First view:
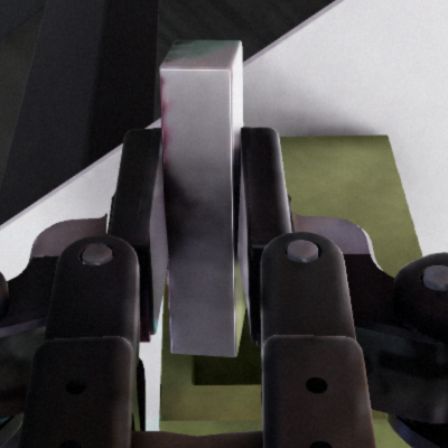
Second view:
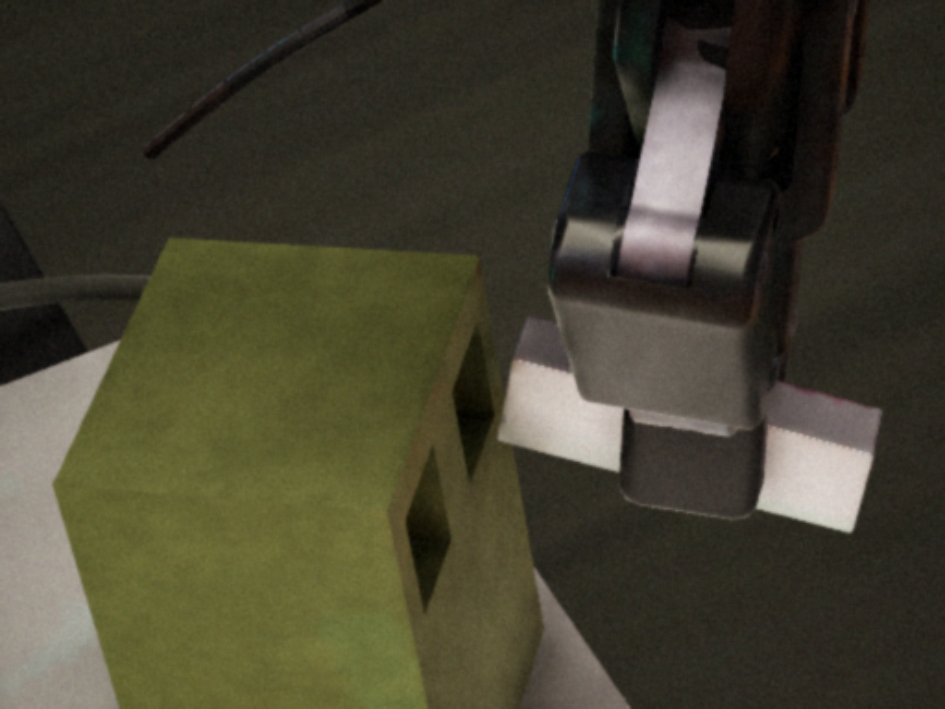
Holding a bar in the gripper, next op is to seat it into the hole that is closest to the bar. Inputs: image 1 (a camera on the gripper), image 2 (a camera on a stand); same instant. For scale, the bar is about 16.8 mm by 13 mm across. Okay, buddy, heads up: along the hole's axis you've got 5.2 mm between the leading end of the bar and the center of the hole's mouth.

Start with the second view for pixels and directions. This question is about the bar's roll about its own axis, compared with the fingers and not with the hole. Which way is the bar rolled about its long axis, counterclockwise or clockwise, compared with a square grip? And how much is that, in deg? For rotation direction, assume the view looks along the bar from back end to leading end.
Clockwise, 8°
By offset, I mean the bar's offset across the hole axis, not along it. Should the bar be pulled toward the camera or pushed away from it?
pulled
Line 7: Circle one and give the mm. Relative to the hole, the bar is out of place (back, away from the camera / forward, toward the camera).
Back, away from the camera, 2 mm
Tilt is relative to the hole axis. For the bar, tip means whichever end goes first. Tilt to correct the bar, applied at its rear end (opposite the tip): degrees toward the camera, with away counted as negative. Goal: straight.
11°
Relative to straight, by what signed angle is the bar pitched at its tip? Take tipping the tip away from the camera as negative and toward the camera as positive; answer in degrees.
+11°
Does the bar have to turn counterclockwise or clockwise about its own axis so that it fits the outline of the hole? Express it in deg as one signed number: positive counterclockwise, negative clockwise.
+9
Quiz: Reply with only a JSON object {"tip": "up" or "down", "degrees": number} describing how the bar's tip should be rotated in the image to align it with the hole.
{"tip": "down", "degrees": 11}
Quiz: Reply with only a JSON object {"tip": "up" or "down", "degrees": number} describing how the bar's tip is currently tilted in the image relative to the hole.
{"tip": "up", "degrees": 11}
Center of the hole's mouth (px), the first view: (232, 342)
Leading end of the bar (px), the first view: (209, 331)
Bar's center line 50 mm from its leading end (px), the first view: (202, 96)
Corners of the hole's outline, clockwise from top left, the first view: (191, 303), (270, 302), (278, 384), (191, 385)
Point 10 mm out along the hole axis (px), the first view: (232, 308)
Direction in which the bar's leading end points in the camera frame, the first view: [0.04, 0.95, 0.30]
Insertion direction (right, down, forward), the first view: [0.04, 0.84, 0.54]
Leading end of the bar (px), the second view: (510, 377)
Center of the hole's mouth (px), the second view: (473, 403)
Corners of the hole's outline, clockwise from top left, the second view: (477, 319), (494, 414), (469, 486), (451, 391)
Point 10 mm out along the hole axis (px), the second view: (534, 407)
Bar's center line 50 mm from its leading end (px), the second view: (816, 457)
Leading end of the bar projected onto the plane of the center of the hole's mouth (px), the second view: (479, 375)
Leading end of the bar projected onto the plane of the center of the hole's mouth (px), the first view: (209, 349)
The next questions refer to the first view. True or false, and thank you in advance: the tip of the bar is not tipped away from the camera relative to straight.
True
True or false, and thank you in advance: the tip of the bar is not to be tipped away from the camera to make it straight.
False
